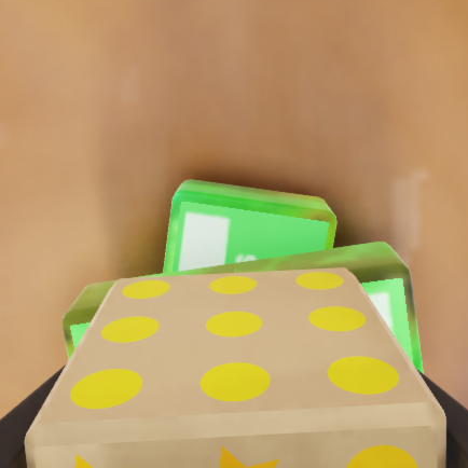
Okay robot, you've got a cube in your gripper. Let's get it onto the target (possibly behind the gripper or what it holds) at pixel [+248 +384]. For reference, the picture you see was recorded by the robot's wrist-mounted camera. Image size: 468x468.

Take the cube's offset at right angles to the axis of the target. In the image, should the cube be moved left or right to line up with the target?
Right

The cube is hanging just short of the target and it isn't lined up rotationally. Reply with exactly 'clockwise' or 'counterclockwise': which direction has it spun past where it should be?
clockwise

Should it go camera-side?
No.

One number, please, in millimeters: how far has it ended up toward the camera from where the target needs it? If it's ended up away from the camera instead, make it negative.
+4 mm
